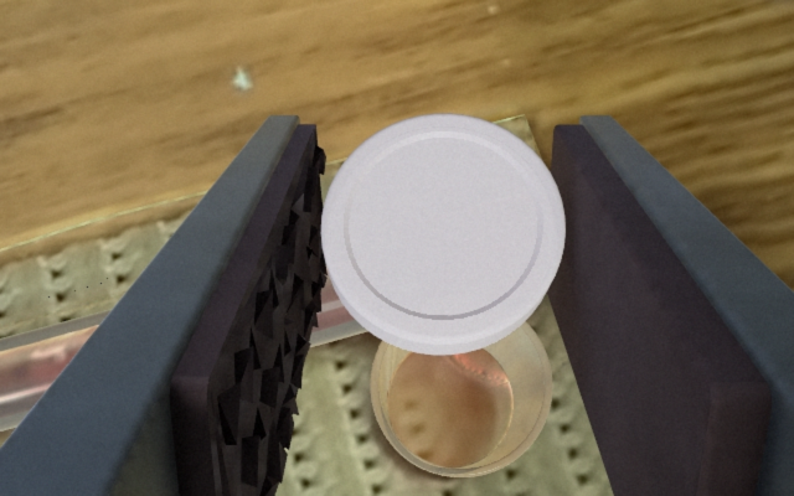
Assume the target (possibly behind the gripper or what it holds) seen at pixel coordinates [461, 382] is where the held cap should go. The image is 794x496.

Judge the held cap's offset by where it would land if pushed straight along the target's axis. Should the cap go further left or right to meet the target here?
right
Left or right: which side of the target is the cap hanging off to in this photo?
left
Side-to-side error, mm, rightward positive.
-3.0 mm
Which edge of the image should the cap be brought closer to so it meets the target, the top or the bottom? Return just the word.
bottom
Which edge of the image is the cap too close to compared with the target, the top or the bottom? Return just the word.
top
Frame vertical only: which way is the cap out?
Toward the top
